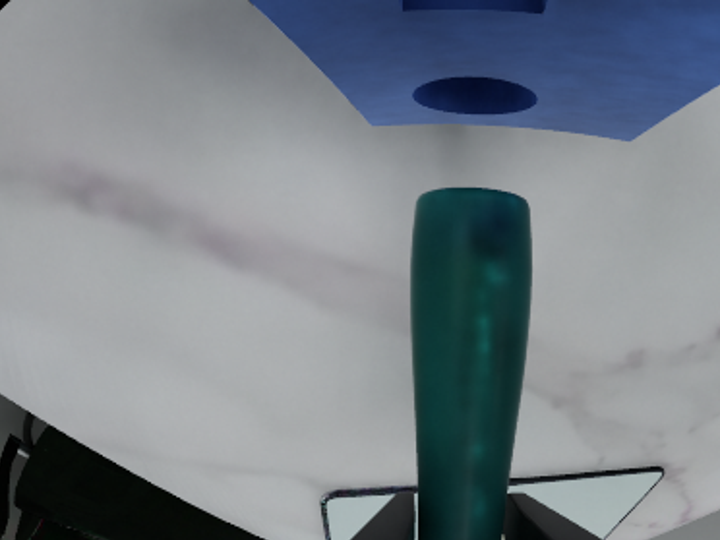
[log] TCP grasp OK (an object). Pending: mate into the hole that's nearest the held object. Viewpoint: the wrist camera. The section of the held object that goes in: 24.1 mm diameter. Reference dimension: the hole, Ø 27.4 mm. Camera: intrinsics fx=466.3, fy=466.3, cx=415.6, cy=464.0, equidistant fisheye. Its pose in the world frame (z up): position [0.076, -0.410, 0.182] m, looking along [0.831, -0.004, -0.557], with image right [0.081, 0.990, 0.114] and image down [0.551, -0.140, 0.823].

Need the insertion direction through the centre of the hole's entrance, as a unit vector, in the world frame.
[-0.86, 0.14, -0.50]

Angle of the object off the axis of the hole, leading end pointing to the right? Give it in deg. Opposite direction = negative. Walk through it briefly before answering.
Leading end at (472, 196)
50 mm back along its center line: (466, 438)
If it were straight, that would be at (463, 432)
The difference has a component of 3.6 px to the right
At about 4.64 px/mm, that's 3.6 / 4.64 = 0.8 mm
Its tail end leans asin(0.8 / 50) = 1° that way, so its leading end points to the left
=> -1

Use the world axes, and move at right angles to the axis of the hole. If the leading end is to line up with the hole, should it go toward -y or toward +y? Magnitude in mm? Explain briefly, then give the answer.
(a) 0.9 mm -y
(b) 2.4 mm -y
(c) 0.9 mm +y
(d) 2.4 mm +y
Move to the right ≈ 0.3 mm, along [0.03, 0.98, 0.22]
Move away from the viewer ≈ 12.2 mm, along [0.51, 0.17, -0.84]
y: 0.3 × 0.98 + 12.2 × 0.17 = 2.4 mm
=> d

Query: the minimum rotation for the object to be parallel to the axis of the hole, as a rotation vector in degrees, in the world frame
[1, 4, 0]

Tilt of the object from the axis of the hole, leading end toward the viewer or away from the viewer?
Away

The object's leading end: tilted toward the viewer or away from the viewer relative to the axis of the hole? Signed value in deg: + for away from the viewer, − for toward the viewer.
+4

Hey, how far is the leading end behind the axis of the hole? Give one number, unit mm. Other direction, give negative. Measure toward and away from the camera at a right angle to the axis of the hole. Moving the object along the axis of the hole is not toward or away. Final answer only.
-12.2

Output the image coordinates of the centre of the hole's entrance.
(475, 97)

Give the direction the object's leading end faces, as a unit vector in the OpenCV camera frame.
[0.00, -0.93, -0.37]

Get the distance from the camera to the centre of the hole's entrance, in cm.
11.4 cm

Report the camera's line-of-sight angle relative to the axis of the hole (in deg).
71

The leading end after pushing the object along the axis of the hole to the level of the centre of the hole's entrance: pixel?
(473, 79)

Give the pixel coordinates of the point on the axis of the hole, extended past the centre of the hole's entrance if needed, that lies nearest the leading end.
(473, 202)
